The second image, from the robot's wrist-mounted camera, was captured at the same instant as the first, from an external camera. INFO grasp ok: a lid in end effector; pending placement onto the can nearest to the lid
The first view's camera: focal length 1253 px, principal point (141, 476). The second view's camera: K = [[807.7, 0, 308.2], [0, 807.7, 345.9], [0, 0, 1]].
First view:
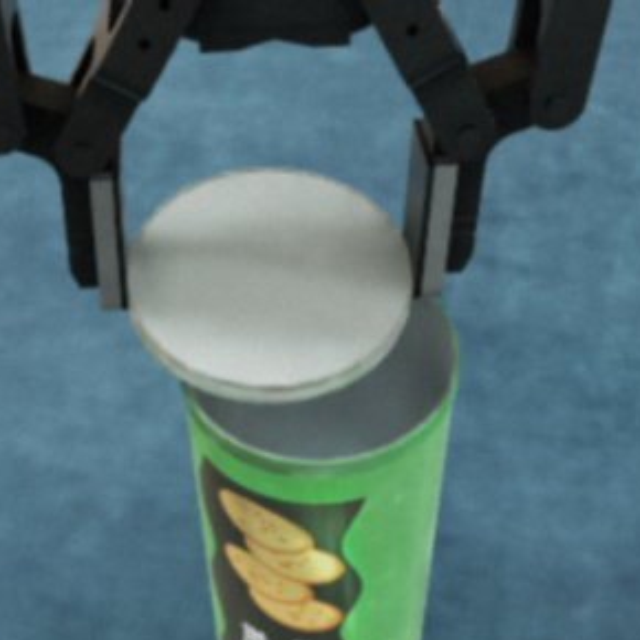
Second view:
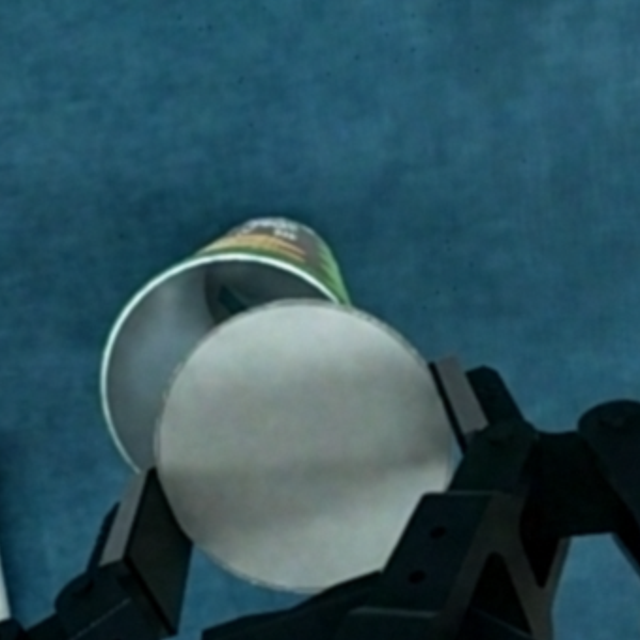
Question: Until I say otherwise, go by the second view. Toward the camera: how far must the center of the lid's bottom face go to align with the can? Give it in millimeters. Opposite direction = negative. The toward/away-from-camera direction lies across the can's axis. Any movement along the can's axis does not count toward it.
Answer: 9

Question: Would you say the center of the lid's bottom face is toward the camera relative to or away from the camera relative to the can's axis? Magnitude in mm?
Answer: Away, 9 mm

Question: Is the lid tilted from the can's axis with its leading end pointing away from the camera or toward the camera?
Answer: Away

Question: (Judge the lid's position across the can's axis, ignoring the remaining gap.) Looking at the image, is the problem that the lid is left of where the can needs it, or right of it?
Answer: It's right of it.

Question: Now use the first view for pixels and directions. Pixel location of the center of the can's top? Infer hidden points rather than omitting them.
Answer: (316, 352)

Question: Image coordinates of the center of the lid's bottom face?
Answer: (267, 288)

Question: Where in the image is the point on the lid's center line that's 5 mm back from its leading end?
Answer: (268, 275)

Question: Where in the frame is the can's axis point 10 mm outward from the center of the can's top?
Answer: (316, 324)

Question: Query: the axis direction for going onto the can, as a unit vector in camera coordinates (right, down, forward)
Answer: [0.12, 0.59, 0.80]

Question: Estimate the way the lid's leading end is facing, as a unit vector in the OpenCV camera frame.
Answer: [0.06, 0.52, 0.85]

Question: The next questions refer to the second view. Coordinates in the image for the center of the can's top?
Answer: (237, 390)

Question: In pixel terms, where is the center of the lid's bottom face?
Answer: (304, 443)

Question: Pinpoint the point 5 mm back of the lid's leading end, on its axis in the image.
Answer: (302, 449)

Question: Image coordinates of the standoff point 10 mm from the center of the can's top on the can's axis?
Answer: (233, 401)

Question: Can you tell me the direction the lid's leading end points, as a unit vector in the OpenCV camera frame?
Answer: [0.08, -0.14, 0.99]

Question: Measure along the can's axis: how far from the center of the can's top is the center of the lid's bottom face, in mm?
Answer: 6 mm

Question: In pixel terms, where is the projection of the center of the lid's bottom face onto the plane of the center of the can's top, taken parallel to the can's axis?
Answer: (304, 435)

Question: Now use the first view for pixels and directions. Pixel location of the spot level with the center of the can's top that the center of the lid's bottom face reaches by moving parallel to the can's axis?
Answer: (268, 305)

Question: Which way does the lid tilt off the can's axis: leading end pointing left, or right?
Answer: Left

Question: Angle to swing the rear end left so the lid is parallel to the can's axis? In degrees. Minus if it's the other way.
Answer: 4
